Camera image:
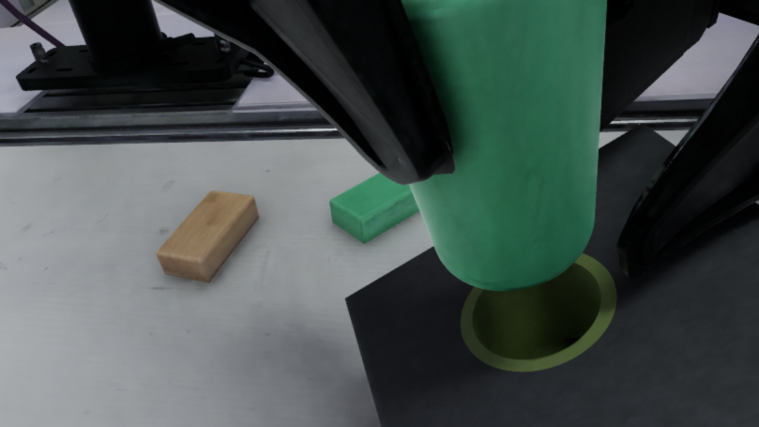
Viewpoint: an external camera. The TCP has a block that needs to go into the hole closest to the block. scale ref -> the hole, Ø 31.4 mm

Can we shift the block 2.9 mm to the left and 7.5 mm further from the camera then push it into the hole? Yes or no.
No. Swing the block's tail end 8° to the left and 16° further from the camera, pivoting on its leading end. Then make that move, and slide it straight in.
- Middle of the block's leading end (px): (509,226)
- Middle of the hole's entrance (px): (532,306)
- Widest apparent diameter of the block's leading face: 161 px
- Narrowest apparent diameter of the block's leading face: 127 px
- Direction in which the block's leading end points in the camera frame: [0.39, 0.39, 0.84]
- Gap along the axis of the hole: 33.7 mm
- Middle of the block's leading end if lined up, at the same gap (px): (486,212)
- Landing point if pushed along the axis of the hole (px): (554,323)
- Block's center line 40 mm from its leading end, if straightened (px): (427,48)
